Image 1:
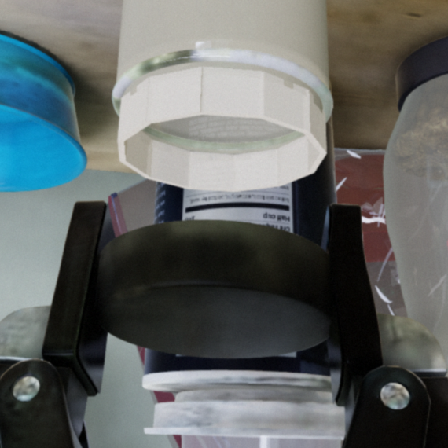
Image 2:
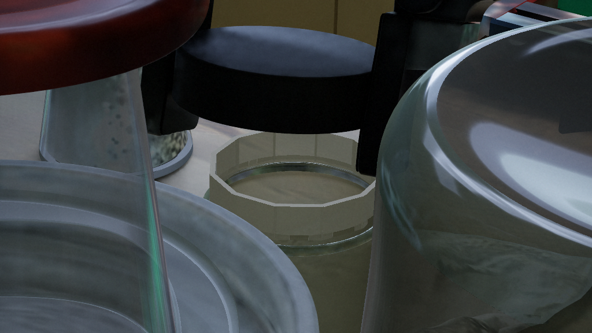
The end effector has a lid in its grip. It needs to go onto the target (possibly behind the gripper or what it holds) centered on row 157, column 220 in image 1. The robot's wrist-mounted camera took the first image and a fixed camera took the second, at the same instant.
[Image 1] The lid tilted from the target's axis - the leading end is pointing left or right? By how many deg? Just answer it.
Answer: 0°
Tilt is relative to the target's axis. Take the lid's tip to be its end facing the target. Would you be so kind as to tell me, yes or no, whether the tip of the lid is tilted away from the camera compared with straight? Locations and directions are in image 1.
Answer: Yes
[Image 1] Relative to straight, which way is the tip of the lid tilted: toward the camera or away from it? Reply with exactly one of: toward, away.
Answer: away
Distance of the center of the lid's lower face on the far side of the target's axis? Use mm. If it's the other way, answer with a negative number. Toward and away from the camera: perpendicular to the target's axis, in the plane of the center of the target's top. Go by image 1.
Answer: 11.5
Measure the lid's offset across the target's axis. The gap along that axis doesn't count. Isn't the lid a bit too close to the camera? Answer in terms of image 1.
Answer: No
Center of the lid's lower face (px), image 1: (216, 268)
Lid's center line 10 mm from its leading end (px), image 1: (214, 312)
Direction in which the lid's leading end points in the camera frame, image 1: [0.03, -0.86, 0.52]
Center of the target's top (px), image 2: (297, 164)
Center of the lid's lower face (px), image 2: (279, 103)
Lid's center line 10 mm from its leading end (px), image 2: (282, 62)
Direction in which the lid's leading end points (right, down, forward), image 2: [-0.09, 0.94, 0.32]
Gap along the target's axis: 21.5 mm
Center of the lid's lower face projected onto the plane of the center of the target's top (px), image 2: (277, 183)
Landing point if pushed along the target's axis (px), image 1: (218, 176)
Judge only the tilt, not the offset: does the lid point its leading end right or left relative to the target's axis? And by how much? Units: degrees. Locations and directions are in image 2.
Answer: Left, 4°
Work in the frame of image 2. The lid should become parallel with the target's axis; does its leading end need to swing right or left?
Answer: Right
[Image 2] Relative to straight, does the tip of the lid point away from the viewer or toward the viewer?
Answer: toward
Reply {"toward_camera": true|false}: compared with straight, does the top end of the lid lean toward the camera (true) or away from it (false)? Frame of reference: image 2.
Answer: {"toward_camera": false}
